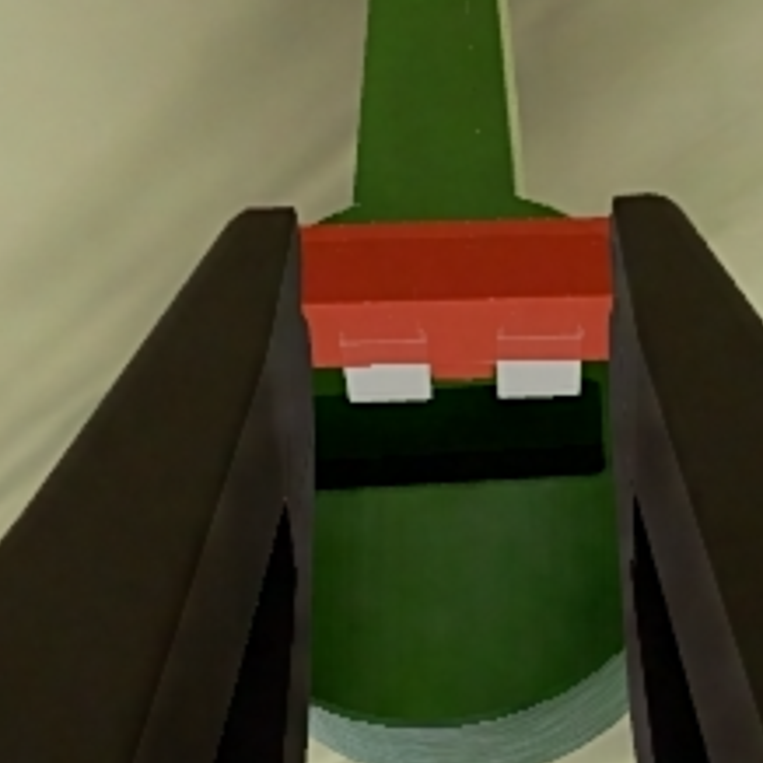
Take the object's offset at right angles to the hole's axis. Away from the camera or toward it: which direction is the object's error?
Away from the camera.

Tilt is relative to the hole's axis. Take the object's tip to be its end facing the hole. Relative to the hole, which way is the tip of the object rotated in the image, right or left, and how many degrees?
Left, 5 degrees

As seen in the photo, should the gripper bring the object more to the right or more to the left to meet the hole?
It should bring it more to the left.

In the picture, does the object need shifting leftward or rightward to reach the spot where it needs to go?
It needs shifting leftward.

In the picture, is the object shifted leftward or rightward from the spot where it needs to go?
It's shifted rightward.
